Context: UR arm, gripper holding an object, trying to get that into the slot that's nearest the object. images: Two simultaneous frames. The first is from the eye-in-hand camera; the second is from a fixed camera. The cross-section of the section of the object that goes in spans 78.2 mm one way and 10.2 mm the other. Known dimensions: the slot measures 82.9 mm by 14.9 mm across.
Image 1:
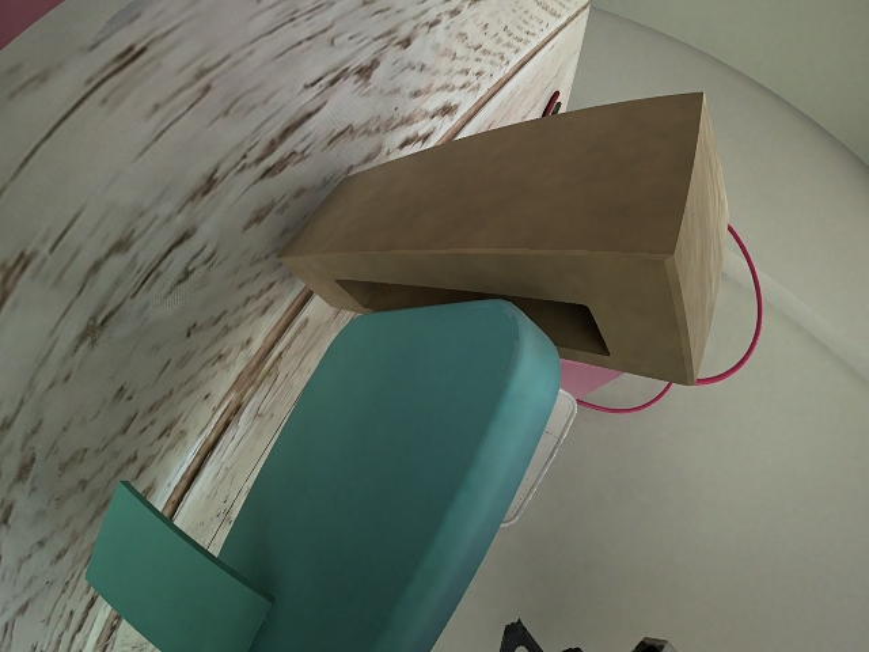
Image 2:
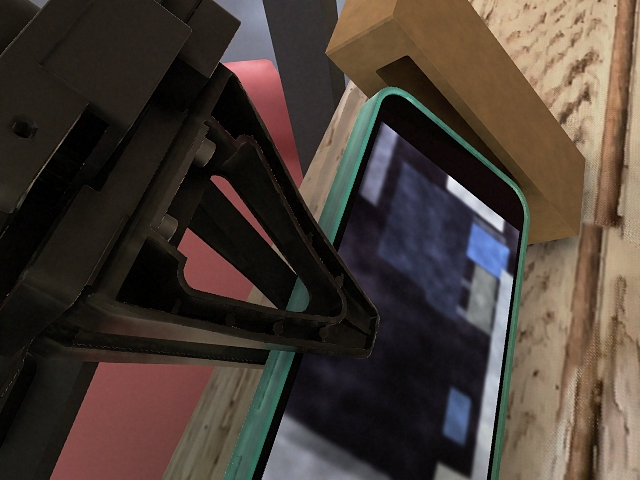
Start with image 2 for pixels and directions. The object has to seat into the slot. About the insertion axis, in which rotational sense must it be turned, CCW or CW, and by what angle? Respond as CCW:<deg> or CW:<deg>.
CW:11
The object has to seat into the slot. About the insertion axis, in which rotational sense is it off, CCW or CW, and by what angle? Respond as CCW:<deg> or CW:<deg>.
CCW:11
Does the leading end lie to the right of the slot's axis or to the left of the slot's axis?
Left
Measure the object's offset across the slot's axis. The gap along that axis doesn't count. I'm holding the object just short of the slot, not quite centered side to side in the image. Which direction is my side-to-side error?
Leftward.
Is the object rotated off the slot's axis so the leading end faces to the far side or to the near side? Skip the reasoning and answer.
Far side
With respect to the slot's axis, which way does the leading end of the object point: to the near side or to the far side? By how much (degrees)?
Far side, 5°
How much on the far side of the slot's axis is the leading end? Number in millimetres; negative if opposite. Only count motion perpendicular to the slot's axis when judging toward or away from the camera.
-0.4
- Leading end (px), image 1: x=425, y=319
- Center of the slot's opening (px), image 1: x=433, y=306
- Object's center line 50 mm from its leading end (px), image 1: x=317, y=521
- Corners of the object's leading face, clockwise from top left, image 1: x=354, y=313, x=514, y=293, x=550, y=329, x=380, y=332
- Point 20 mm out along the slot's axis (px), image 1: x=385, y=379
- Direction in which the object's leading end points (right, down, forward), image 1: [0.44, -0.84, 0.32]
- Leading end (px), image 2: x=454, y=144
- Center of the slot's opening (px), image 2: x=457, y=137
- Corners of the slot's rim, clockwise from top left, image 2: x=374, y=71, x=407, y=54, x=530, y=195, x=497, y=203
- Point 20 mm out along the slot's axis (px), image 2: x=448, y=179
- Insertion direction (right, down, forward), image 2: [0.28, -0.83, 0.48]
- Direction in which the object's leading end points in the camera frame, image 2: [0.29, -0.79, 0.54]
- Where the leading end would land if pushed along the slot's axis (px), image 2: x=455, y=136
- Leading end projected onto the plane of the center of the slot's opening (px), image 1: x=434, y=305
